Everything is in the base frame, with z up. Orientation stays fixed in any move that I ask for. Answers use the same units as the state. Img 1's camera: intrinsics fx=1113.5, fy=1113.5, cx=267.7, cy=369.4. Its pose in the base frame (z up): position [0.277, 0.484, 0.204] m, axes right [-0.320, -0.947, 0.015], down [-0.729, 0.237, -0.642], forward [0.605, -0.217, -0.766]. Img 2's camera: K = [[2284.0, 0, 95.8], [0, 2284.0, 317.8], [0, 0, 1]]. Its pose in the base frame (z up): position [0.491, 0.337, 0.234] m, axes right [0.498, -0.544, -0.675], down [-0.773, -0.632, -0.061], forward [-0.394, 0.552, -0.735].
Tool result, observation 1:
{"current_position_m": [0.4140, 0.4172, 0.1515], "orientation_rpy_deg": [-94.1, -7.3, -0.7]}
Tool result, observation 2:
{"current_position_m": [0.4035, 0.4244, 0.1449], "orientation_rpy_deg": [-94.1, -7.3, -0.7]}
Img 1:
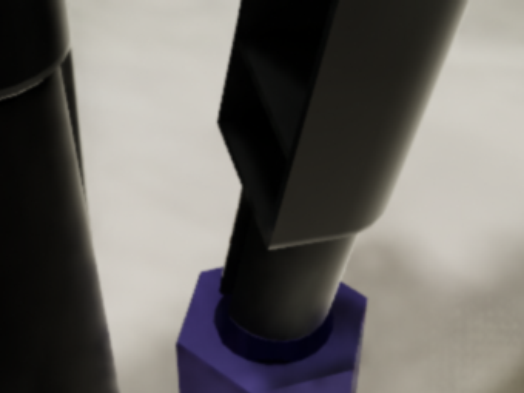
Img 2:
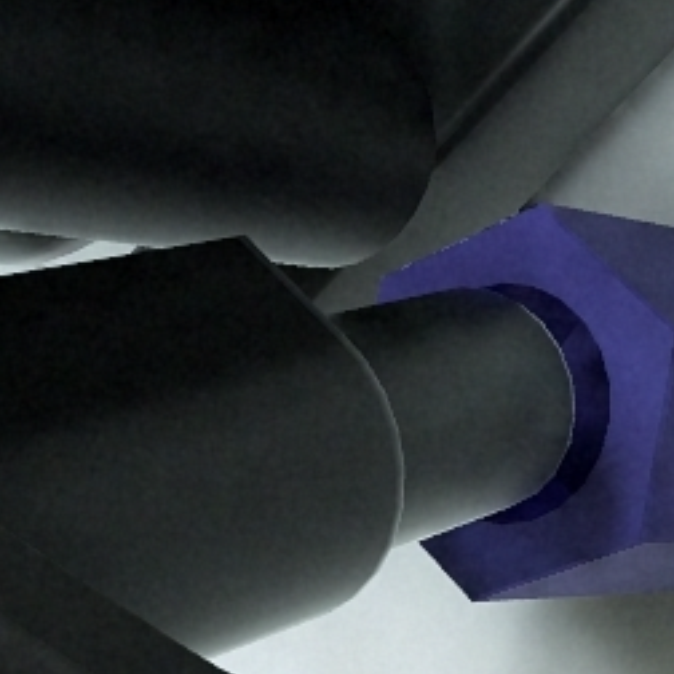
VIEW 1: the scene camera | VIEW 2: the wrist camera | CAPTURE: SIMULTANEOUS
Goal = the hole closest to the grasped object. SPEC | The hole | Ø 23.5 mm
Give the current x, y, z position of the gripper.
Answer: [0.4035, 0.4244, 0.1449]
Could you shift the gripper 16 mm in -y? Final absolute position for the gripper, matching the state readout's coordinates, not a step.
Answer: [0.4035, 0.4084, 0.1449]
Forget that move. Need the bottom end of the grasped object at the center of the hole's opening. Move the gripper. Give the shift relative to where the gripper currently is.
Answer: [-0.0007, 0.0001, -0.0050]
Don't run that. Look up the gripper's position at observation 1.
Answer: [0.4140, 0.4172, 0.1515]
